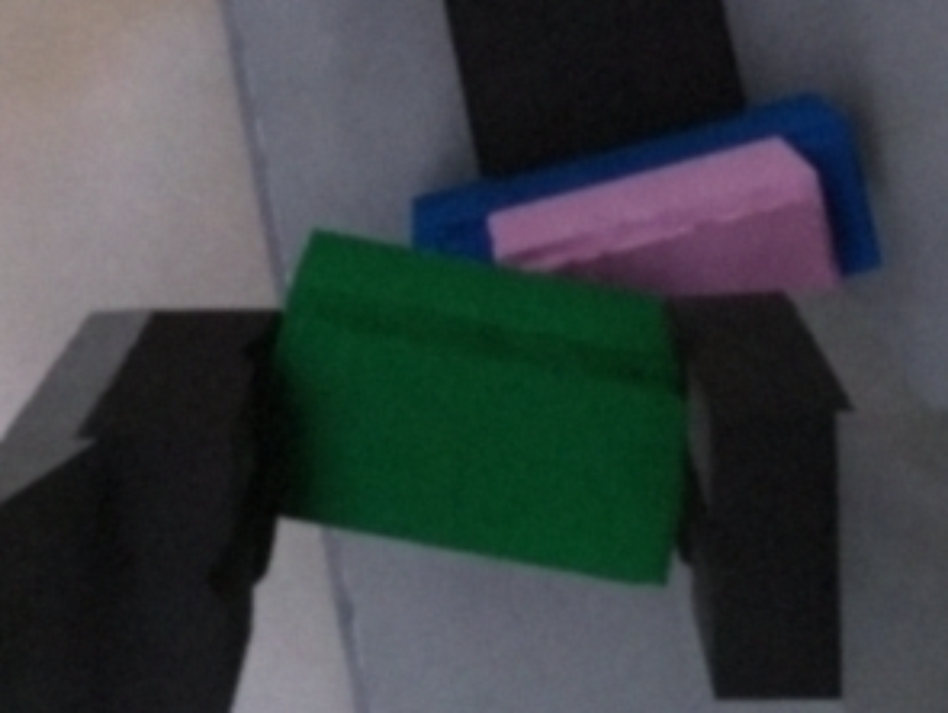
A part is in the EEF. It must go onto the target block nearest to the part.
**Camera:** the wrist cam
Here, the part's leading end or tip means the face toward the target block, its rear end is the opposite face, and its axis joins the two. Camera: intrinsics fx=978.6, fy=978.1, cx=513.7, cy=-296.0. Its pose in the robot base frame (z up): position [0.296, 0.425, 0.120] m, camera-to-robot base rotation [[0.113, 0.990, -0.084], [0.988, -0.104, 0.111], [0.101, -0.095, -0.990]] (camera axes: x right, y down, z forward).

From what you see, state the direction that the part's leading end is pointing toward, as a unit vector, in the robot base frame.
[0.00, 0.06, -1.00]
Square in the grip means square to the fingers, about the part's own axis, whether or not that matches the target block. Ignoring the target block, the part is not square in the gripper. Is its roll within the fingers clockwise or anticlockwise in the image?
Clockwise
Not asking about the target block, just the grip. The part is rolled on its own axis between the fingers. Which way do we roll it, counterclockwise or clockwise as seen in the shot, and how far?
Counterclockwise, 12°
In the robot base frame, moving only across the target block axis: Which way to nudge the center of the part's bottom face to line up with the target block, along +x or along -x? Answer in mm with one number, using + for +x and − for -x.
+2.3
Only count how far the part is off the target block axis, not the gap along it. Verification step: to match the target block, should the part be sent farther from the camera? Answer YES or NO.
YES
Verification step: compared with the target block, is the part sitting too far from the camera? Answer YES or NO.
NO
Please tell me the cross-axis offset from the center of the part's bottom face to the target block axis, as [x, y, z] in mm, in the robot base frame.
[2.3, 19.5, 0.0]
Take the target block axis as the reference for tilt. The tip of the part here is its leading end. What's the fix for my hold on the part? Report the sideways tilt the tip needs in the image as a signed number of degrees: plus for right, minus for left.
-4°
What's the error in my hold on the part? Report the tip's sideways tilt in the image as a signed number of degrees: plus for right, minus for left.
4°
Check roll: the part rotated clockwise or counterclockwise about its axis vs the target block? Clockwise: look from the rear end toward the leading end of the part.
clockwise
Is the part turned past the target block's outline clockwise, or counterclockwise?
clockwise
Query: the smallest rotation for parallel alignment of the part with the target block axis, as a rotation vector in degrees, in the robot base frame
[-4, 0, 0]
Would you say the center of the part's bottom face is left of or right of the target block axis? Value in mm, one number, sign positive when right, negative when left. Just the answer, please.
-18.6
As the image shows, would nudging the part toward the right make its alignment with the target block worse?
No
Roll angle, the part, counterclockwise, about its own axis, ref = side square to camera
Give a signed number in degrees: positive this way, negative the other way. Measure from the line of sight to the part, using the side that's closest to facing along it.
-12
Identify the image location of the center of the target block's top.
[683, 309]
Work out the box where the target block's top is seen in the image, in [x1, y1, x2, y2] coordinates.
[510, 191, 850, 433]
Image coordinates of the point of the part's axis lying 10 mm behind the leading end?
[477, 440]
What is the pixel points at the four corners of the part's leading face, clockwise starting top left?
[311, 227], [680, 300], [644, 495], [268, 423]
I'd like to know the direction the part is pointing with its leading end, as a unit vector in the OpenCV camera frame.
[-0.04, 0.08, 1.00]
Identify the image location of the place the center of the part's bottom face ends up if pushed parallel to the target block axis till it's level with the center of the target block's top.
[472, 319]
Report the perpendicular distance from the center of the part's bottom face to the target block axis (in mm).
19.6 mm
